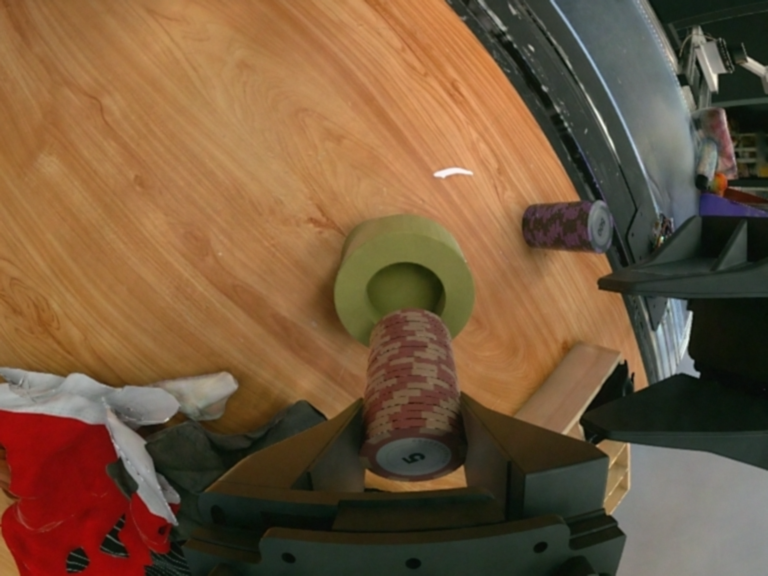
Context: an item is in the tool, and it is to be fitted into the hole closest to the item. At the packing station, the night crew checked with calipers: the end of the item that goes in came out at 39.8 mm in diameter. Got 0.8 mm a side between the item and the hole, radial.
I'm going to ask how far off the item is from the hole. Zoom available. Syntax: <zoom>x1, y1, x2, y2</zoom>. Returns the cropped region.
<zoom>240, 190, 560, 510</zoom>
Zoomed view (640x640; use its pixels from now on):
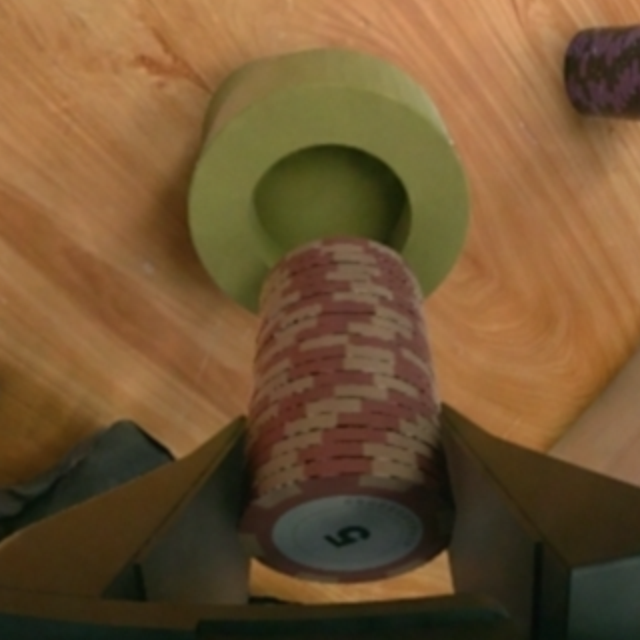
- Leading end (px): (340, 301)
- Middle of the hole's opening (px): (329, 221)
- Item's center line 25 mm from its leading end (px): (343, 374)
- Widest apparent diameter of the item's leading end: 159 px
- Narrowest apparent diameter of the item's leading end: 122 px
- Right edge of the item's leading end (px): (420, 298)
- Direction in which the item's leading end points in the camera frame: [0.04, -0.52, 0.86]
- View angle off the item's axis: 40°
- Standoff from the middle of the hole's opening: 10.9 mm
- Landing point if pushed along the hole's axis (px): (340, 277)

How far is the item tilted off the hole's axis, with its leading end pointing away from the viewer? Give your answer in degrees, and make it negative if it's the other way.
-5

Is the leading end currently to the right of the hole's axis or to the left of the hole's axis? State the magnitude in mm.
2.1 mm right

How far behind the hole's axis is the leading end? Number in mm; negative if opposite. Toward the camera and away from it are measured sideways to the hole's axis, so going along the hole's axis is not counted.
16.8

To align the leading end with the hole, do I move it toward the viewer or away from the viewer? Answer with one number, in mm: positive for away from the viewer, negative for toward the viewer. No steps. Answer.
-16.8
